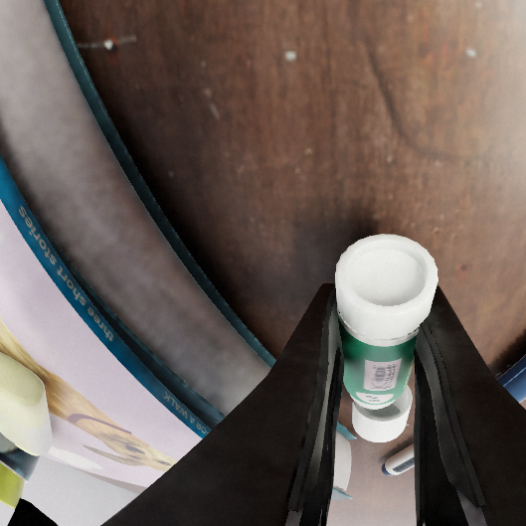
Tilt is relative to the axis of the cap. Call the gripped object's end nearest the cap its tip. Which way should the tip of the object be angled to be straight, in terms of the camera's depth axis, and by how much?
Toward the camera, 12°

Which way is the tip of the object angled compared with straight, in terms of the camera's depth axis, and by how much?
Away from the camera, 12°

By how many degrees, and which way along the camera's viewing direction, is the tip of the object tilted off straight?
12° away from the camera

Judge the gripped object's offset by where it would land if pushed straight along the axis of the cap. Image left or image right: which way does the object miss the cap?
Image left
